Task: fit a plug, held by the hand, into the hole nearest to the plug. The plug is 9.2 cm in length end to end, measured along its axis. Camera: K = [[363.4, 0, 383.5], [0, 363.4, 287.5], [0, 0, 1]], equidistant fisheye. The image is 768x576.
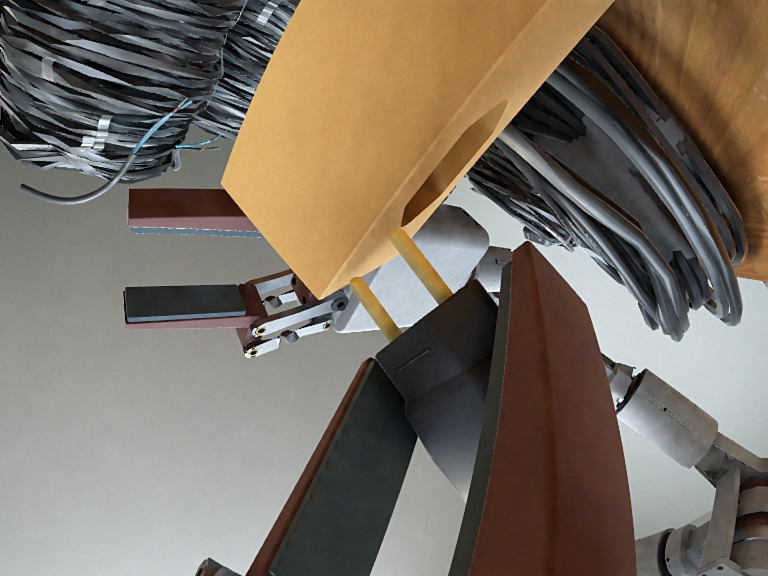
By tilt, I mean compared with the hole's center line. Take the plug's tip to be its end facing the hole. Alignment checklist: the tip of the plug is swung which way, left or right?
right

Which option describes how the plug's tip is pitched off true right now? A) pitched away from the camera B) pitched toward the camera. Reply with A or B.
A

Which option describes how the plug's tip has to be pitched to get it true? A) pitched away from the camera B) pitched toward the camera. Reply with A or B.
B

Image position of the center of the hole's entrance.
[452, 166]

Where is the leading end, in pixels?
[371, 256]

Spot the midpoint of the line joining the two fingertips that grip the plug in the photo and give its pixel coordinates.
[461, 341]

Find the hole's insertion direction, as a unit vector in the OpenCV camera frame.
[-0.68, -0.72, 0.13]

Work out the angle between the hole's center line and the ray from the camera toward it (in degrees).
77°

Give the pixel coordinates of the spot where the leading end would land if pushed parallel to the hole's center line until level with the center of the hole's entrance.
[364, 249]

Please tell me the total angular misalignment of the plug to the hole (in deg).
7°
